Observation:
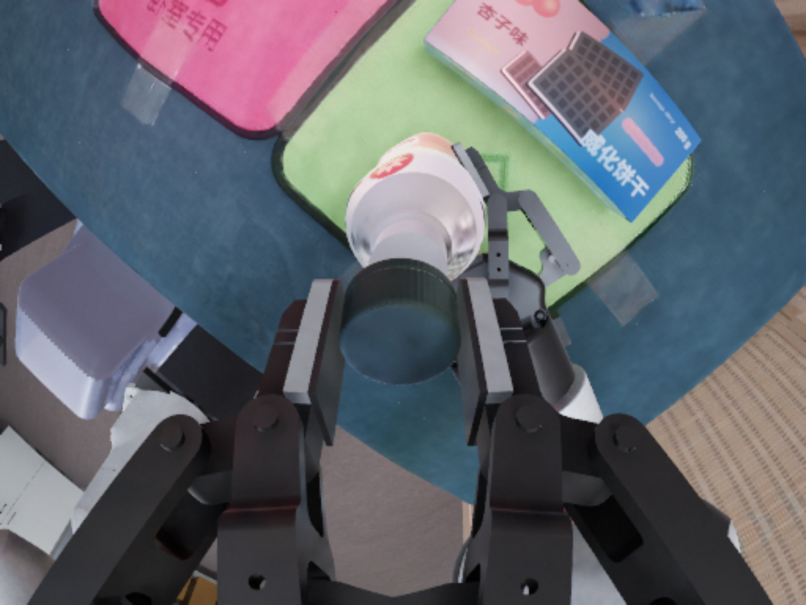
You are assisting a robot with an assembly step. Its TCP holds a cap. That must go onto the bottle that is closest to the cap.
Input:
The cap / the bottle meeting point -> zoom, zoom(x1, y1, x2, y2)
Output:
zoom(320, 170, 530, 380)
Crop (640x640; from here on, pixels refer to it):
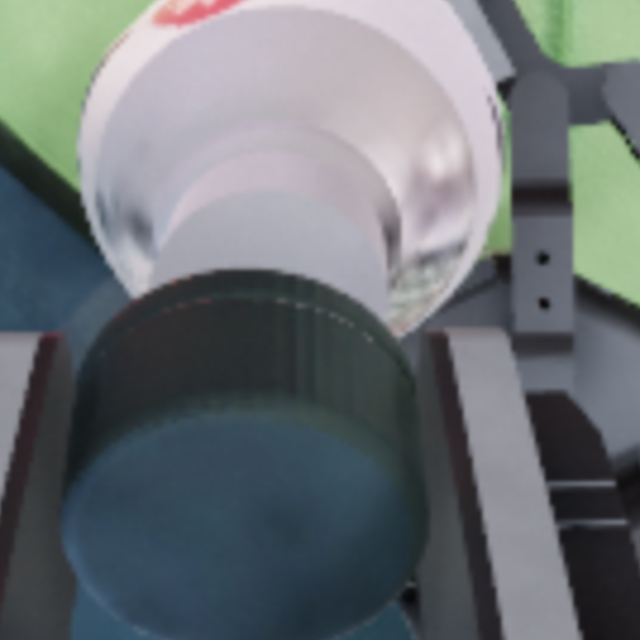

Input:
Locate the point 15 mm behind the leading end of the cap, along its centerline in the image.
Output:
(244, 525)

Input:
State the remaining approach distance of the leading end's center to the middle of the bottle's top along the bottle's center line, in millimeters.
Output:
24.5 mm

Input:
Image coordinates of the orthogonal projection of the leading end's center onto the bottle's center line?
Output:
(252, 415)

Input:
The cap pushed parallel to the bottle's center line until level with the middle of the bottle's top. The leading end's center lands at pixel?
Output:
(263, 301)

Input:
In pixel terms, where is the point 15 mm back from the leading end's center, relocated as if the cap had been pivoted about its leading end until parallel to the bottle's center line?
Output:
(232, 498)

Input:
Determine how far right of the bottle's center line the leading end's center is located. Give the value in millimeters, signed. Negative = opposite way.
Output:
-0.6

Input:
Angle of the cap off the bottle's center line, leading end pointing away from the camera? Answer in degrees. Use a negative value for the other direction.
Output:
-10.5
